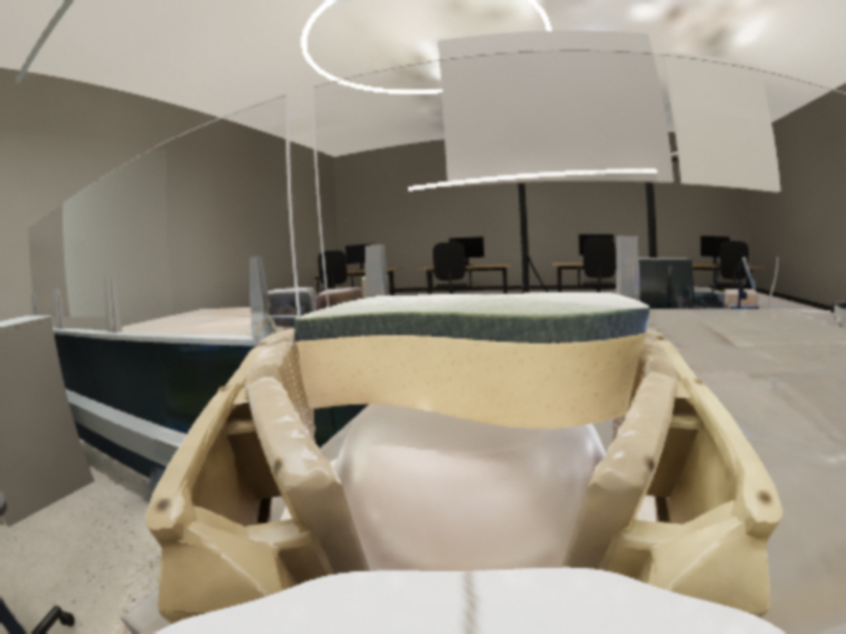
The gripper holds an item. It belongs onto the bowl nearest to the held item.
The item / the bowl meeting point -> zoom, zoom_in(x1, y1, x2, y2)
zoom_in(210, 100, 690, 580)
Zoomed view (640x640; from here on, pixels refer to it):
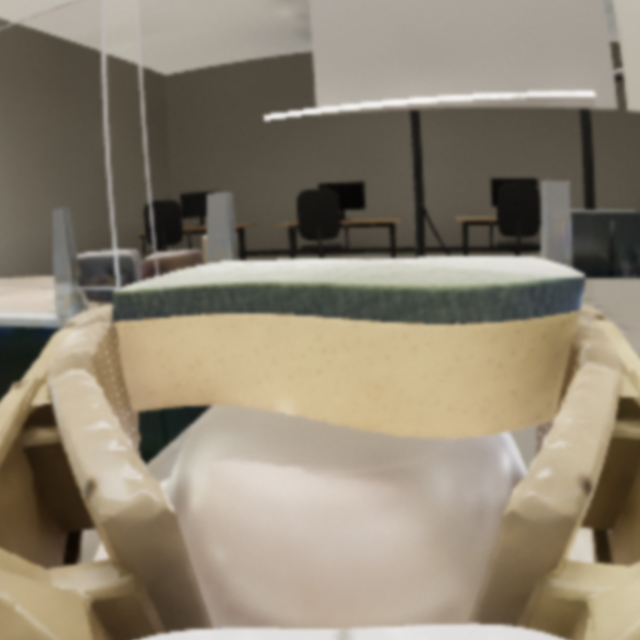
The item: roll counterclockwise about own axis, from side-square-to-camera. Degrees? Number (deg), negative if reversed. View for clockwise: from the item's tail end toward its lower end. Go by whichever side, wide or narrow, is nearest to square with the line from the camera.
-15
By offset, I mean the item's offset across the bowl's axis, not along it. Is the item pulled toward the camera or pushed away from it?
pushed
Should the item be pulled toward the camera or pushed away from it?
pulled
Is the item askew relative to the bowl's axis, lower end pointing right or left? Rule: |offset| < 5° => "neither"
neither
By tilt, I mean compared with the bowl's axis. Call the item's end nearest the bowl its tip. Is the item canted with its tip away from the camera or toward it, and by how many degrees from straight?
Tip toward the camera, 3°
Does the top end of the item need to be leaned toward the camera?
Yes
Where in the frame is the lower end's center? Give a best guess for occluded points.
(344, 380)
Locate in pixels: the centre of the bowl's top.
(346, 412)
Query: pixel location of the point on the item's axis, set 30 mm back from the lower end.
(340, 269)
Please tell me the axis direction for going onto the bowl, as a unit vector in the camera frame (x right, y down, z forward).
[0.05, 0.99, 0.16]
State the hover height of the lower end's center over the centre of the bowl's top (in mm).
5.7 mm
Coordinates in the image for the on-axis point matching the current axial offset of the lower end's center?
(346, 391)
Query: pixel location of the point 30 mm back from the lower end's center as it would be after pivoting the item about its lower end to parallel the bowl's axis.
(341, 270)
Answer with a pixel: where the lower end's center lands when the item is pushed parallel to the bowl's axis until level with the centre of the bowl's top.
(345, 400)
